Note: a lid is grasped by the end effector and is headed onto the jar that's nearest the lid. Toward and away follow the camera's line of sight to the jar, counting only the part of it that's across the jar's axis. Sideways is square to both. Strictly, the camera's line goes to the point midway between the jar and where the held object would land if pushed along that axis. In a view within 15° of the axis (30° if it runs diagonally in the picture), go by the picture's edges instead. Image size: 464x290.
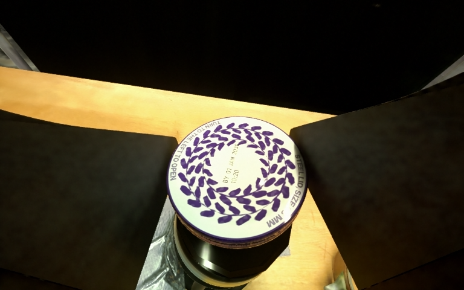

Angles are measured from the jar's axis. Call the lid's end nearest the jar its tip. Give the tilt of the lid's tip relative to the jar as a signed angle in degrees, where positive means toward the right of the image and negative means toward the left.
+12°

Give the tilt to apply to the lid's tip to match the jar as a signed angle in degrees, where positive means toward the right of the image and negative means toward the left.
-12°

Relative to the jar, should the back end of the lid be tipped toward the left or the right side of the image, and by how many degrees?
Toward the right side, 12 degrees

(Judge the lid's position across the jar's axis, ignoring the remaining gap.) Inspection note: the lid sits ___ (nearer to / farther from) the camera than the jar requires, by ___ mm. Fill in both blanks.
Farther from, 10.9 mm

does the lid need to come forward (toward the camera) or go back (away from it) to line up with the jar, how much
forward, 10.9 mm

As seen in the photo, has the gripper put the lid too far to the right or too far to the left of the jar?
It has put it too far to the left.
